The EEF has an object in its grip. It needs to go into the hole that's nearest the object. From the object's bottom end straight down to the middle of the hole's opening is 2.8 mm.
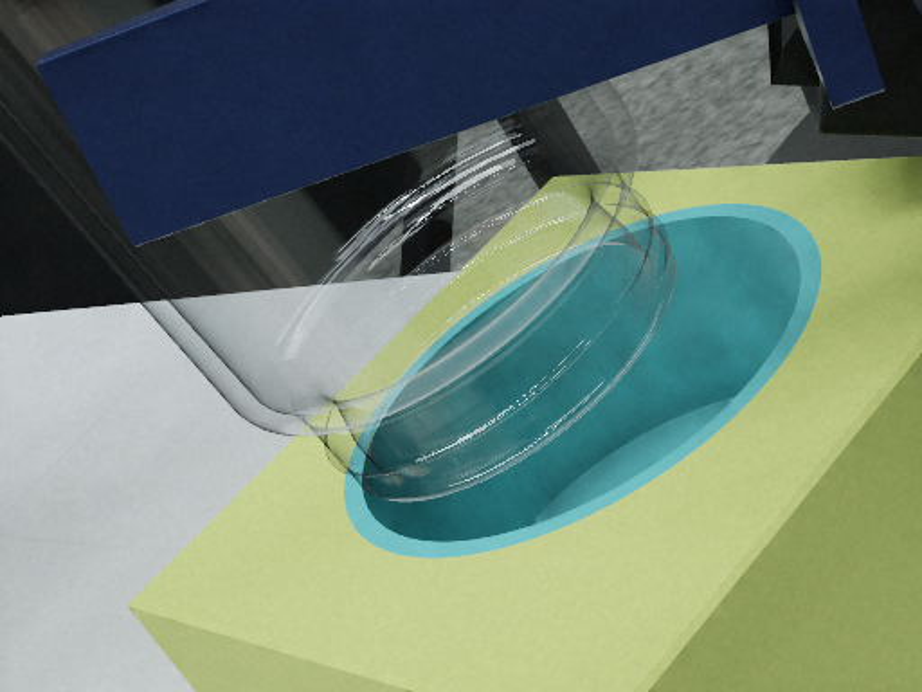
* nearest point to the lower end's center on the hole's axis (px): (564, 355)
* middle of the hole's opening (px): (573, 369)
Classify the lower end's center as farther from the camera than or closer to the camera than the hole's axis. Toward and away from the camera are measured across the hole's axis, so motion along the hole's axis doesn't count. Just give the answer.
farther
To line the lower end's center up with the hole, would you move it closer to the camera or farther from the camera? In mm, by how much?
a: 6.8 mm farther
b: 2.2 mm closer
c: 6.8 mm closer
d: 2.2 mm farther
c
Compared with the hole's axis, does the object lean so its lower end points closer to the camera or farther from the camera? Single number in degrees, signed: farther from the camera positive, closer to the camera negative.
-1.1
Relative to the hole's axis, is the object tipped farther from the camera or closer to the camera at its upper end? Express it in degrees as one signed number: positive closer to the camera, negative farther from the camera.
-1.1
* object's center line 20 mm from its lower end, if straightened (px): (449, 265)
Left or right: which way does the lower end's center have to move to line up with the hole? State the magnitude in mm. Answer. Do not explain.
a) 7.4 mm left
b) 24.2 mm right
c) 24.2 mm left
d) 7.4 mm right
d
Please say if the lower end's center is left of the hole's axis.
yes
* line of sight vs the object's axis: 66.1 degrees
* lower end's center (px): (514, 365)
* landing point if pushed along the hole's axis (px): (522, 378)
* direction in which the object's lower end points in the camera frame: [0.58, 0.72, 0.38]
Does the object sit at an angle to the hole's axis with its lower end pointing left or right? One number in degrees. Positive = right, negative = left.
+4.9
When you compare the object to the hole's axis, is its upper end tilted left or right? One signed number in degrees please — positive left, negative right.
+4.9
